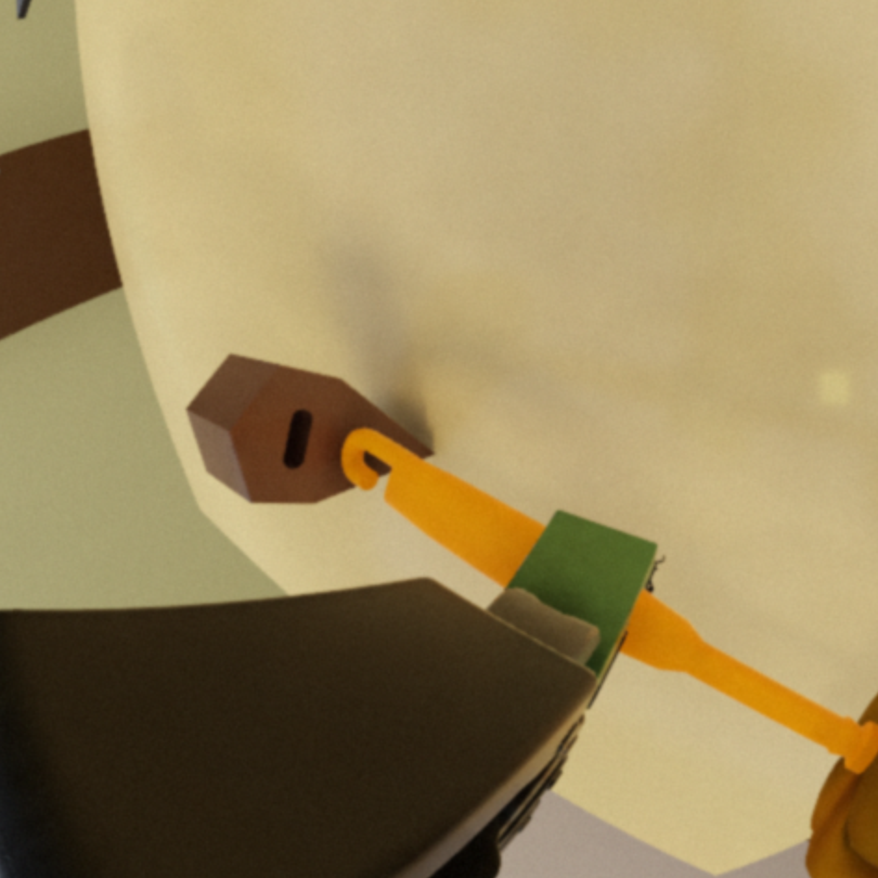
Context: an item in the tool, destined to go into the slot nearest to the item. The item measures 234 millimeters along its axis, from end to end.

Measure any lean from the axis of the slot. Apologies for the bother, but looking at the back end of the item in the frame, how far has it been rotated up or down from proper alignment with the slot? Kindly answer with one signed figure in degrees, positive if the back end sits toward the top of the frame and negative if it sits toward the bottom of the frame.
-8°
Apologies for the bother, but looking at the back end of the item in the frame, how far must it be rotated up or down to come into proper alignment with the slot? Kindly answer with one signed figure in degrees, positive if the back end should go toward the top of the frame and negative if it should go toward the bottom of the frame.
+8°
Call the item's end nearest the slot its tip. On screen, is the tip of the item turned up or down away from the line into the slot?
up
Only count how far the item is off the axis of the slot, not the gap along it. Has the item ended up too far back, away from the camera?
Yes
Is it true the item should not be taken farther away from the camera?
Yes
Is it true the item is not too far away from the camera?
No
